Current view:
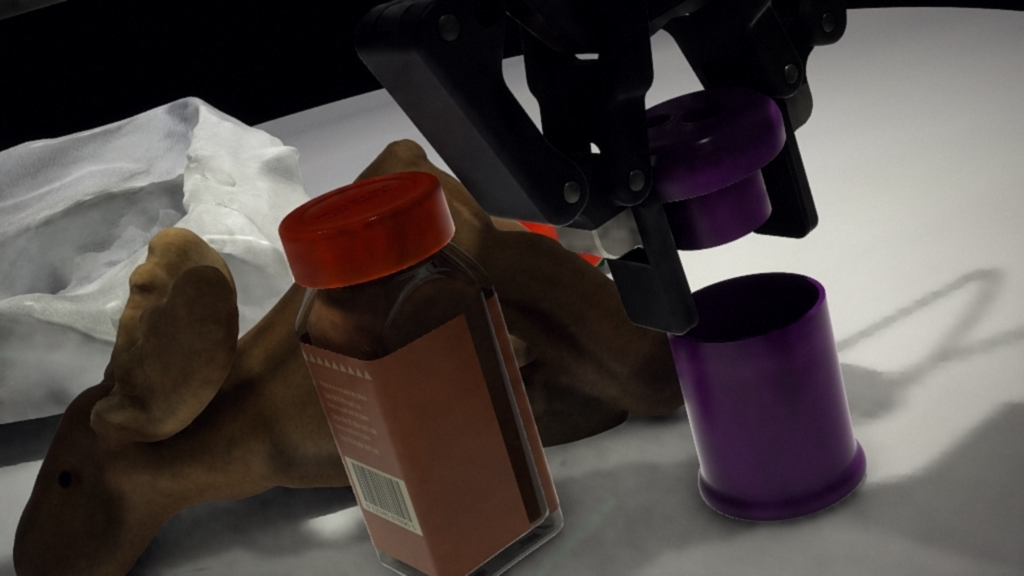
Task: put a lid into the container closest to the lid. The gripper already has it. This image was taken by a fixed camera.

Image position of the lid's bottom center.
x=715, y=222
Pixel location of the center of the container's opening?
x=743, y=305
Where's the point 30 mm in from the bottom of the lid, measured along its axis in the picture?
x=682, y=116
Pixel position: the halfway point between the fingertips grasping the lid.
x=729, y=281
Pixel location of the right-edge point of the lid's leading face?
x=771, y=206
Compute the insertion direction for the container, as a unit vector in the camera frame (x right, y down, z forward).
[0.27, 0.90, 0.34]
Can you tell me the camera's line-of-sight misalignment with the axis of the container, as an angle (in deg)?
67 deg
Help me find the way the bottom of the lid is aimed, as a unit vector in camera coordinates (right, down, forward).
[0.34, 0.86, 0.39]
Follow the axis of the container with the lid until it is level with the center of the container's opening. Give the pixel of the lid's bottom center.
x=735, y=309
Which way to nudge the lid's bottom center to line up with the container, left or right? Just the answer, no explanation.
right
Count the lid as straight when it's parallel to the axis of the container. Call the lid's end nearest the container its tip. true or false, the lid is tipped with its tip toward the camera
false
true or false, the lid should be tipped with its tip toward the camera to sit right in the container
true
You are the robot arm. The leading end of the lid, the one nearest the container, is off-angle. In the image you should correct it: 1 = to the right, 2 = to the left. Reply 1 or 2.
2
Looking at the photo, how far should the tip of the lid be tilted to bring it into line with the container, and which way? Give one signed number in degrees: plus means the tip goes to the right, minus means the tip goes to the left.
-4°
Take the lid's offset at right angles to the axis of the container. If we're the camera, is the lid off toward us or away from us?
toward us
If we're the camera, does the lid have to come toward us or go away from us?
away from us
